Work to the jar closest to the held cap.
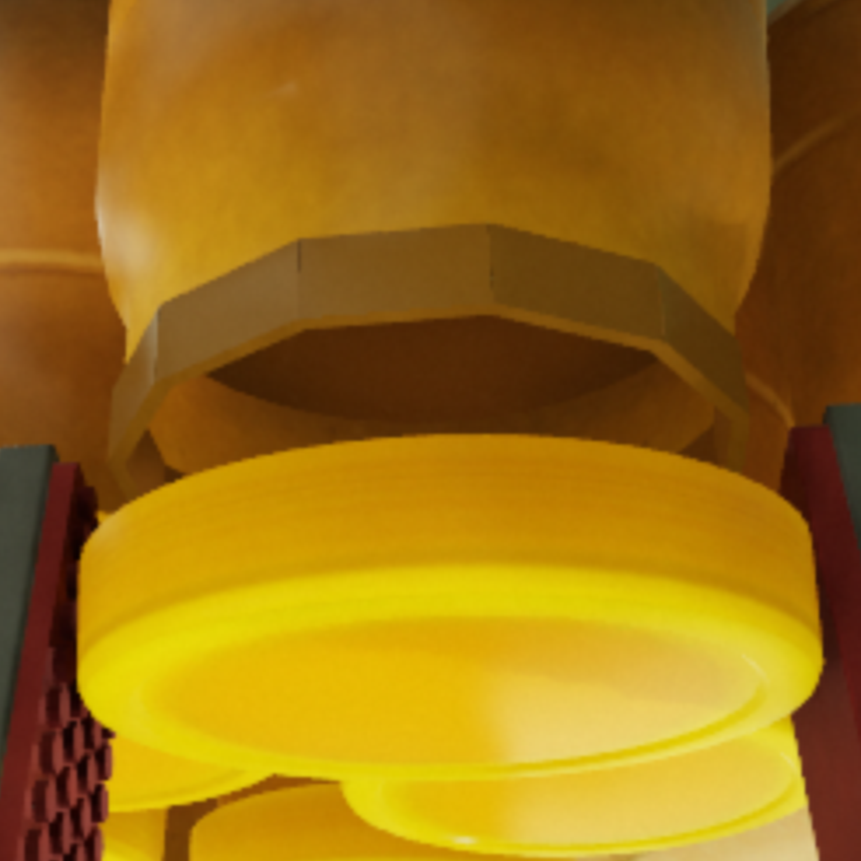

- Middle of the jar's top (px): (429, 480)
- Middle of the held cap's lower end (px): (442, 577)
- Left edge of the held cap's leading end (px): (87, 588)
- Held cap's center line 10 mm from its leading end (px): (446, 697)
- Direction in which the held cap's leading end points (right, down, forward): [-0.01, -0.91, 0.42]
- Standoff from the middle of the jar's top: 0.7 cm
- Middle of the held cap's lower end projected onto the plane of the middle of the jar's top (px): (439, 502)
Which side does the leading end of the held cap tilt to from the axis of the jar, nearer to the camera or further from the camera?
Nearer
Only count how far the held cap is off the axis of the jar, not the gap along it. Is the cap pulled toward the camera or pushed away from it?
pushed
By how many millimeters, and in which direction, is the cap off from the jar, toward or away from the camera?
4 mm away from the camera
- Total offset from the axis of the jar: 0.4 cm
